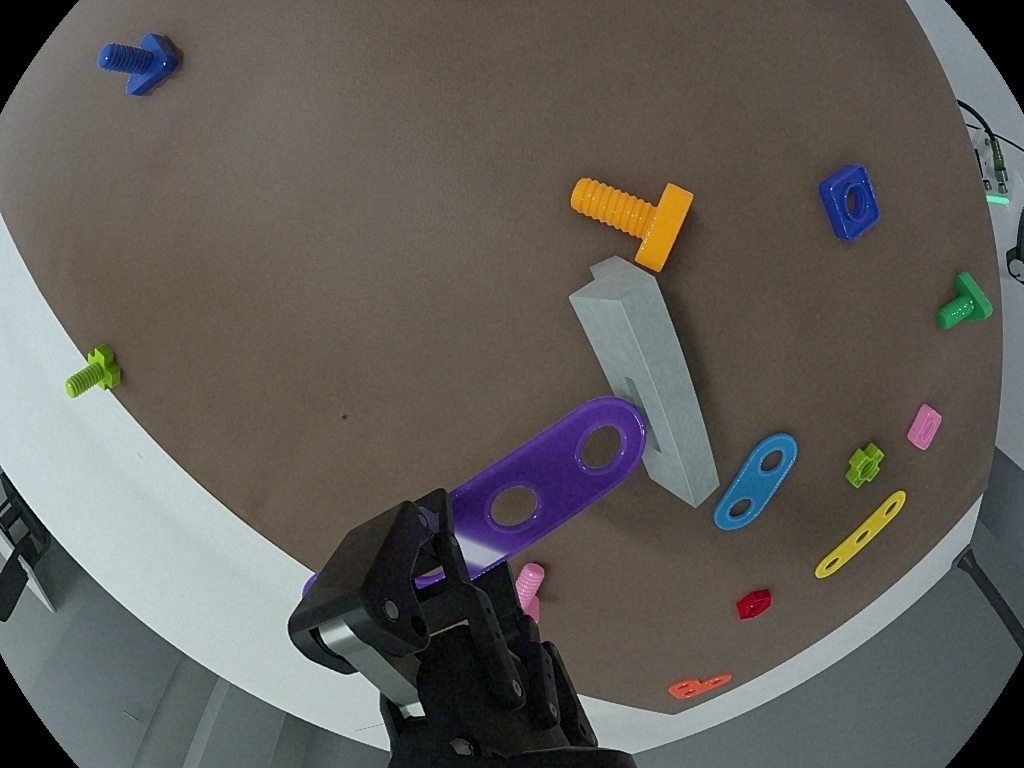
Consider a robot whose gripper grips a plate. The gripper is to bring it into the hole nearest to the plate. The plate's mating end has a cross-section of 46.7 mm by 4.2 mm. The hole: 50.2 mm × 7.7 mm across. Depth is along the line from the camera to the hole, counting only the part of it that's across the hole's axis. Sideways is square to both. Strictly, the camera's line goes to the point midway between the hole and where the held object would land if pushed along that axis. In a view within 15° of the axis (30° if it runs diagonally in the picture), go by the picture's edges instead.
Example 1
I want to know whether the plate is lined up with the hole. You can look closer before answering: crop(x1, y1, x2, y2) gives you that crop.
crop(450, 300, 750, 600)
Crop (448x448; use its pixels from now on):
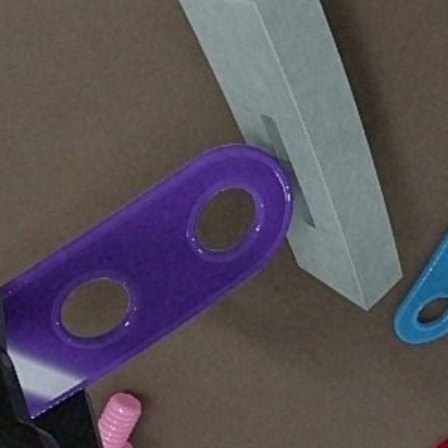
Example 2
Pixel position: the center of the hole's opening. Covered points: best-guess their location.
(290, 174)
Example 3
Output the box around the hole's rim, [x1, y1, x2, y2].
[258, 112, 317, 230]
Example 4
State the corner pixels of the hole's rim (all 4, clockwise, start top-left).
(258, 112), (273, 117), (317, 230), (303, 222)
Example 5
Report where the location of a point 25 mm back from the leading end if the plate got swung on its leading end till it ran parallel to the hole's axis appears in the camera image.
(232, 220)
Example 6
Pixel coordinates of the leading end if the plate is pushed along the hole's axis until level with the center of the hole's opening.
(289, 174)
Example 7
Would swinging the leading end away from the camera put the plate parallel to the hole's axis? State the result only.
yes
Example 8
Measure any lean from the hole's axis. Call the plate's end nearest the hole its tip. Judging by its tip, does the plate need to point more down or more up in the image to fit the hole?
up
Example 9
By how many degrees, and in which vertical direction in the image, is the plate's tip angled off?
3° down
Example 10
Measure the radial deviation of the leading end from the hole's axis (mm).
0.4
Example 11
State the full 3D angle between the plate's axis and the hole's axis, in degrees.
5
